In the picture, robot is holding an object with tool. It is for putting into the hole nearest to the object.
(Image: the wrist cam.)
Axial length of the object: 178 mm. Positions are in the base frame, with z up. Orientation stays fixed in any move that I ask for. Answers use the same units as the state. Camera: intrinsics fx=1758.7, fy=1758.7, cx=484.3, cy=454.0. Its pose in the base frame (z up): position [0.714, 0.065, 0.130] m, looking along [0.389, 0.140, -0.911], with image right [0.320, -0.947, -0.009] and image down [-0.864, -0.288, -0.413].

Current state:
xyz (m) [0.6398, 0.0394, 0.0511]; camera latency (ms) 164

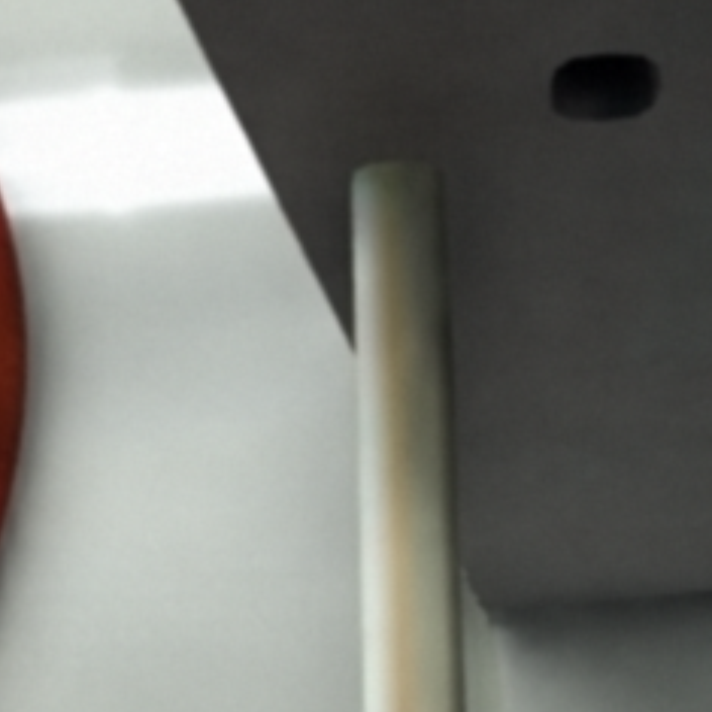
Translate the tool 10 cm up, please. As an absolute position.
[0.6398, 0.0394, 0.1511]
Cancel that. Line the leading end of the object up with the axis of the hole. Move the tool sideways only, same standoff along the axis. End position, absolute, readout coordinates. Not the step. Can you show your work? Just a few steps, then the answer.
Now at [0.6398, 0.0394, 0.0511]
Move by [0.0034, -0.0088, 0.0031]
x: 0.6398 + 0.0034 = 0.6432
y: 0.0394 - 0.0088 = 0.0306
z: 0.0511 + 0.0031 = 0.0542
Answer: [0.6432, 0.0306, 0.0542]
